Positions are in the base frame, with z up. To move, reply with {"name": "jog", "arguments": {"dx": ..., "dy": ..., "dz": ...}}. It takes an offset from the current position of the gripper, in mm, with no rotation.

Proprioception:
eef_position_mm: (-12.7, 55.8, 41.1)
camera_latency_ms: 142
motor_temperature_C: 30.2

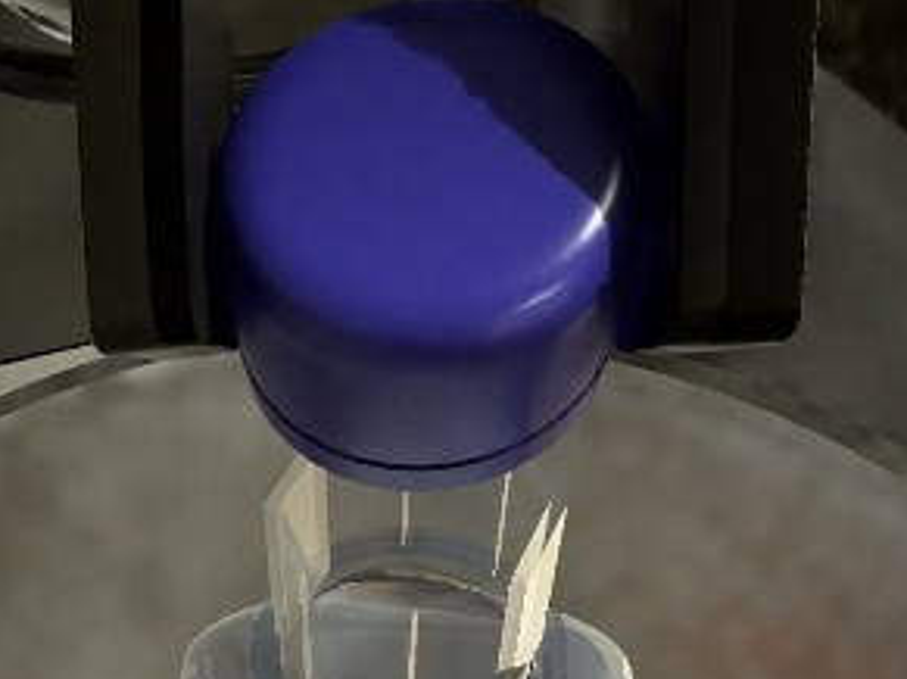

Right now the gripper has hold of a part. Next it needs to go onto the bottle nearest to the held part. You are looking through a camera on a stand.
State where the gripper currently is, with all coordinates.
(-12.7, 55.8, 41.1)
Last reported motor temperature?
30.2 C
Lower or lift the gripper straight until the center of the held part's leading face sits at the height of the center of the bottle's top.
{"name": "jog", "arguments": {"dx": 0.0, "dy": 0.0, "dz": -11.0}}
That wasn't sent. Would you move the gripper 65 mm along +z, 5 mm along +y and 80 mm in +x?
{"name": "jog", "arguments": {"dx": 80.0, "dy": 5.0, "dz": 65.0}}
